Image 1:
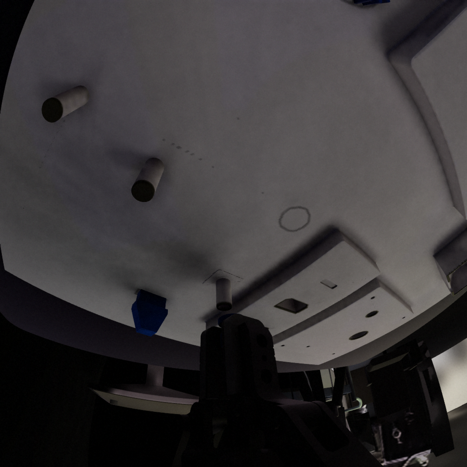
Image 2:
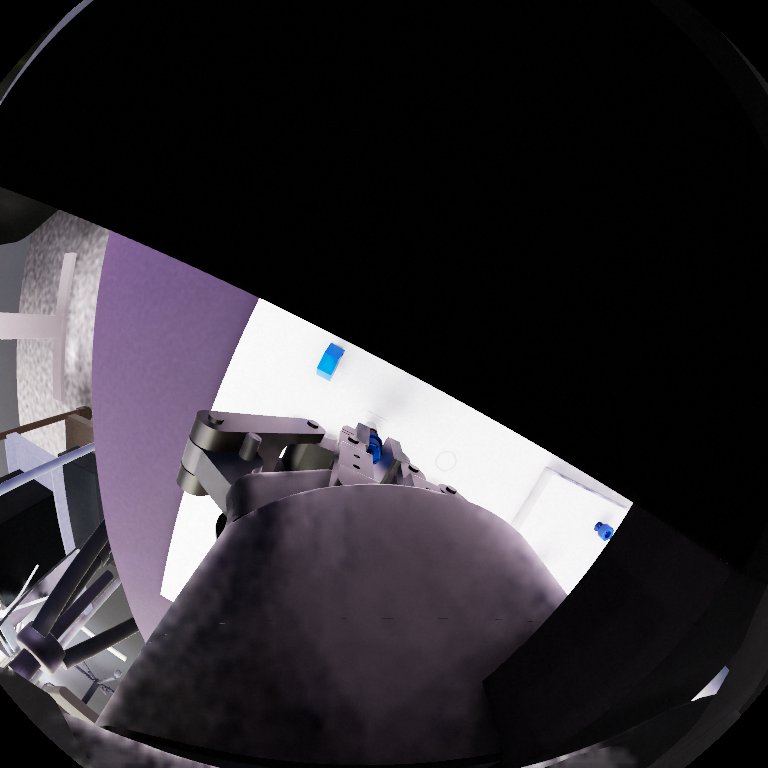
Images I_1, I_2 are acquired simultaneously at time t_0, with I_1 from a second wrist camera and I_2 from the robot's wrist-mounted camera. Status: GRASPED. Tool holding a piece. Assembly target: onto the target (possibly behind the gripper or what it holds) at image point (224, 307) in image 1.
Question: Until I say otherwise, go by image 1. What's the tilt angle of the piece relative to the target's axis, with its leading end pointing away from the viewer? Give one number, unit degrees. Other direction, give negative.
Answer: -3
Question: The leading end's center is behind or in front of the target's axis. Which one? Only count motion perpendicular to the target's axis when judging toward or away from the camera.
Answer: Behind
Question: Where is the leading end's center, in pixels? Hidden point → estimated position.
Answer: [231, 318]
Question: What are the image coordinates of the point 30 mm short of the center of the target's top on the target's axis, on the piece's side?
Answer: [226, 361]
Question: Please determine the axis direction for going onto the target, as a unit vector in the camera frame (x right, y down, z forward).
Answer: [-0.05, -0.69, 0.73]
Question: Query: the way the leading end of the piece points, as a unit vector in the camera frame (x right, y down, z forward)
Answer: [-0.09, -0.73, 0.68]
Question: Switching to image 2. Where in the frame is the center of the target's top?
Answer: [370, 435]
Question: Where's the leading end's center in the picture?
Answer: [370, 444]
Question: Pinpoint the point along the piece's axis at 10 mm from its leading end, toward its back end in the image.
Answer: [370, 450]
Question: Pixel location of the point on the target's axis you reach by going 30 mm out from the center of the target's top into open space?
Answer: [372, 451]
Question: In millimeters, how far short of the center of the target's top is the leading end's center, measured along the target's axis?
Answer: 6 mm
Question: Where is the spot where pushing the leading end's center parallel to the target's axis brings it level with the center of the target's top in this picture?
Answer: [370, 441]
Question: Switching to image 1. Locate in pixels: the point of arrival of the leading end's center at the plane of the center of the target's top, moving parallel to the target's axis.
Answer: [230, 308]
